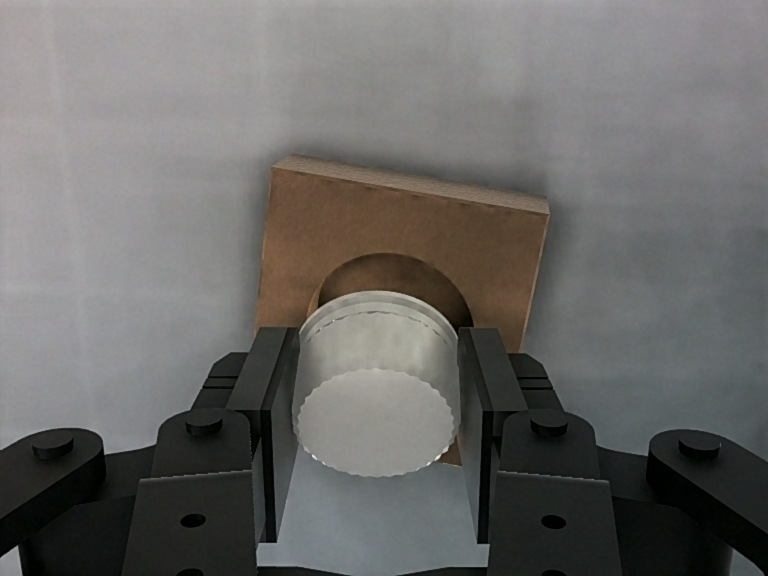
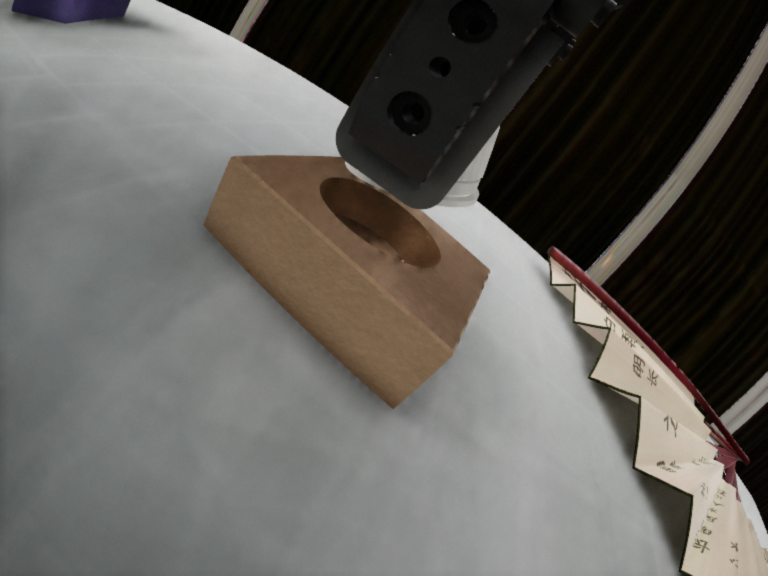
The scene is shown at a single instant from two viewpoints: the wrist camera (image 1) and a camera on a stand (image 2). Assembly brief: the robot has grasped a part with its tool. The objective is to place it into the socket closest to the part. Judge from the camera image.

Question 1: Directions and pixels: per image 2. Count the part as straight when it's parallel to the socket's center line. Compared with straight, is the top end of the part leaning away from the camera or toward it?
Toward
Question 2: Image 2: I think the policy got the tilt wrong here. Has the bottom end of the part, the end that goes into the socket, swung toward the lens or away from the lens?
away
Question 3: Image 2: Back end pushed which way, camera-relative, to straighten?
Away from the camera.
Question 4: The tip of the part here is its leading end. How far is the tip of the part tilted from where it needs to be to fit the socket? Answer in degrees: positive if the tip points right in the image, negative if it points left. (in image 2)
+18°
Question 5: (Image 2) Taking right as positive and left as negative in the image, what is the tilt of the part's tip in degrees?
18°
